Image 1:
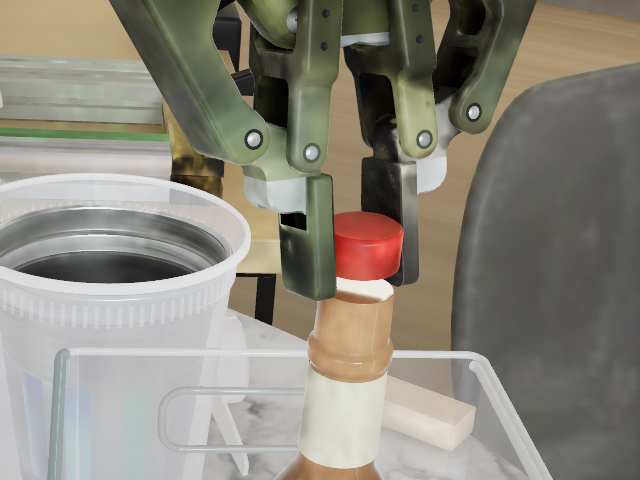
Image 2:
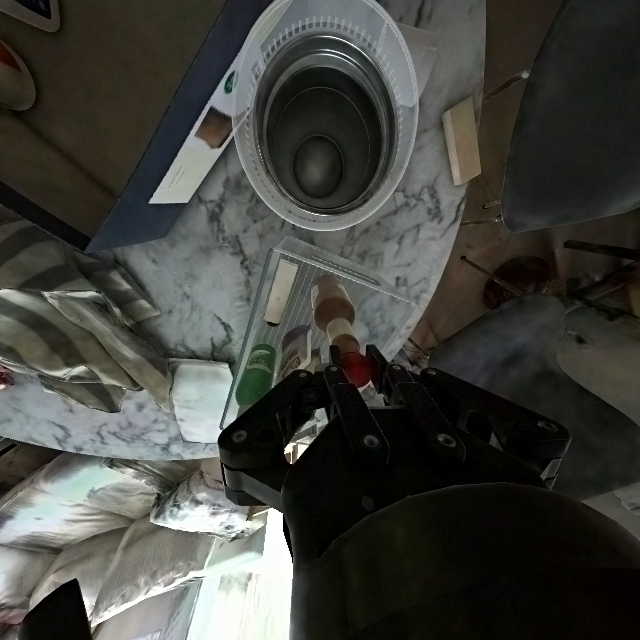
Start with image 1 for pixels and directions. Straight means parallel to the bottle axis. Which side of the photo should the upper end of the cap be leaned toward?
The right.
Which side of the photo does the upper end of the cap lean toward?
The left.
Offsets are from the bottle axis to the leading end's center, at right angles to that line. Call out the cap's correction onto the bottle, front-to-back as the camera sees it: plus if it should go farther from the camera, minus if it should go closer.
-3 mm
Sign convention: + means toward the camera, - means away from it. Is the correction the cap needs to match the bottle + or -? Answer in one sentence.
The correction is +.
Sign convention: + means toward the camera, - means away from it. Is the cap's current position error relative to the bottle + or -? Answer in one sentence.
The error is -.
